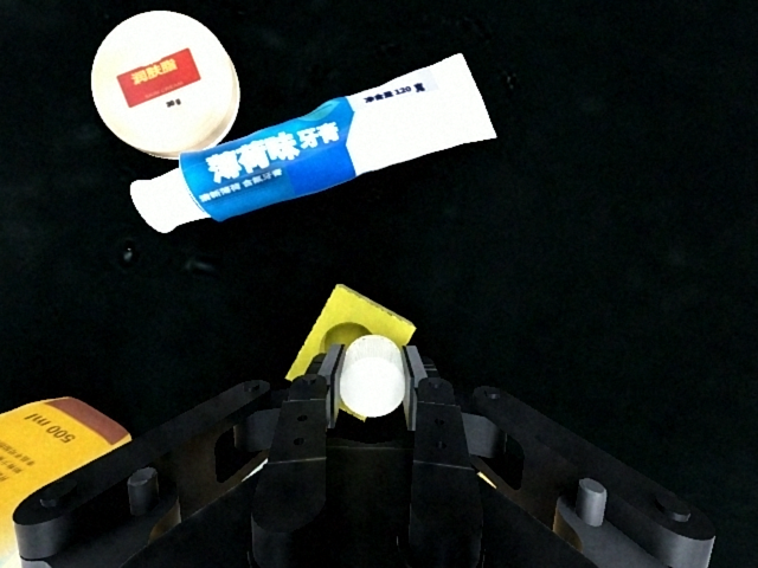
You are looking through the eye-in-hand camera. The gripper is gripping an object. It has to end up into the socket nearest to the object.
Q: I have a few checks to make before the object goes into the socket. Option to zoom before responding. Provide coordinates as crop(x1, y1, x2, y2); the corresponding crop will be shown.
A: crop(260, 260, 450, 450)
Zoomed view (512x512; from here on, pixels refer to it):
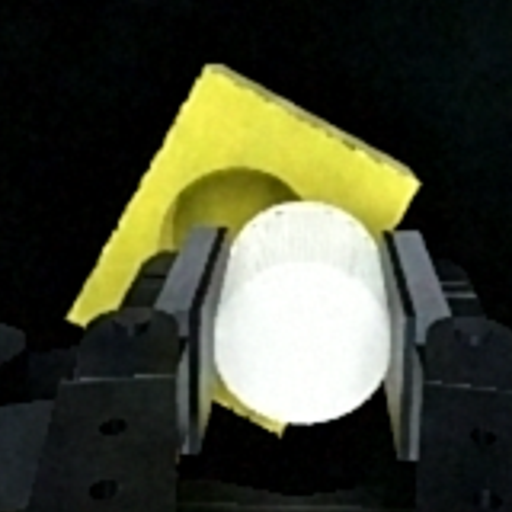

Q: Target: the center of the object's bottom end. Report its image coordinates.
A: (304, 273)

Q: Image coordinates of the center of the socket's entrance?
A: (238, 246)

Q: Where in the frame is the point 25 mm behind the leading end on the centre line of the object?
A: (302, 347)

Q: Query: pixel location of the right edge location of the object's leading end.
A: (381, 272)

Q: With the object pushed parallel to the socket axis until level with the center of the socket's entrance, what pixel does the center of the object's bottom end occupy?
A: (305, 265)

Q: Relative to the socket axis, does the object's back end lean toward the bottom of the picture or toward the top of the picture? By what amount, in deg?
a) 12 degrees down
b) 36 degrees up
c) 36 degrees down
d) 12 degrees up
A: a

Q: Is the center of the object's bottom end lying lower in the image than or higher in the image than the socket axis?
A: lower

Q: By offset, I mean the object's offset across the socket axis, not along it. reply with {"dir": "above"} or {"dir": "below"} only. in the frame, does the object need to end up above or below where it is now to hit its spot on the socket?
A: {"dir": "above"}

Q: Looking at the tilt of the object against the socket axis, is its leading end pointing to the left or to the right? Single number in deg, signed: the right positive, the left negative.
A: 0

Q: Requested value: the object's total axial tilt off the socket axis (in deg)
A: 12 degrees
